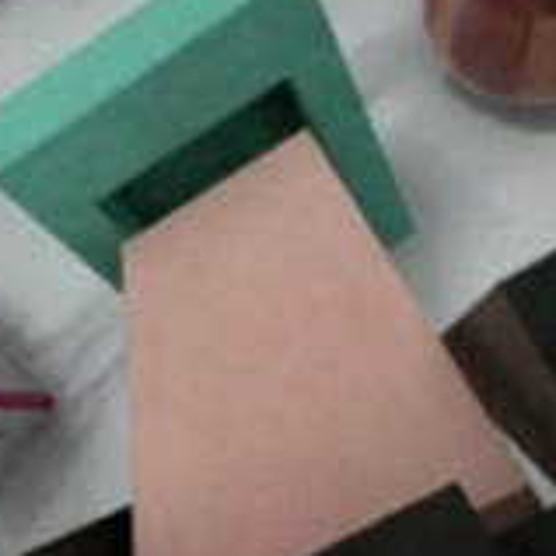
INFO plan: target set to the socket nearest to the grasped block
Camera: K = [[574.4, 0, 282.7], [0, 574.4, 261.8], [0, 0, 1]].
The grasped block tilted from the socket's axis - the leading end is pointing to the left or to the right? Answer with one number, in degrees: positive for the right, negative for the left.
5
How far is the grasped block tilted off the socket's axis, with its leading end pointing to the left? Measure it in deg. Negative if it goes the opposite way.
-5
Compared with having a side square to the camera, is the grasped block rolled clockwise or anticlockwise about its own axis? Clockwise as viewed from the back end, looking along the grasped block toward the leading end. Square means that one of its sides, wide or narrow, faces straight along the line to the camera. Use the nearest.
anticlockwise
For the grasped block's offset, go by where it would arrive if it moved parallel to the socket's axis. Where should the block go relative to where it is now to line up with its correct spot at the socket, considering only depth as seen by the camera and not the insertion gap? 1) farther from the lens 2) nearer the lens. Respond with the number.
2
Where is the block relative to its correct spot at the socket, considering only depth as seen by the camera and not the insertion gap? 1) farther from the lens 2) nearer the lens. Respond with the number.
1
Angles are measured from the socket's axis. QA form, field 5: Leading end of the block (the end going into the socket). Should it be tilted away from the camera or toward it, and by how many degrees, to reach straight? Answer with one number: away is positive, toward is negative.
-5°
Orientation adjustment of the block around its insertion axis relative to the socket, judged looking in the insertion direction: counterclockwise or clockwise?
clockwise
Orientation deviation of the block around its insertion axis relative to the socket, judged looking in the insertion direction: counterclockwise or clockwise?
counterclockwise
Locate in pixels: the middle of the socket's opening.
(244, 212)
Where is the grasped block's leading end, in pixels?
(265, 253)
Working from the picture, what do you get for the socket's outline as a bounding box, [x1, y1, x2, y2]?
[92, 72, 365, 318]
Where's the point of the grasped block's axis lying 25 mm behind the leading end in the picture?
(285, 309)
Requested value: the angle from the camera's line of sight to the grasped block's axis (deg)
39°
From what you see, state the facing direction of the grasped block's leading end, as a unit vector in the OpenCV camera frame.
[-0.24, -0.61, 0.76]
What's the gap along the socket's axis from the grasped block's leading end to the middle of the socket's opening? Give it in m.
0.0073 m
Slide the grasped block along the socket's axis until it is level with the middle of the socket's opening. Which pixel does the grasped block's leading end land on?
(257, 238)
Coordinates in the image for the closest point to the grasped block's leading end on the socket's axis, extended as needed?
(252, 226)
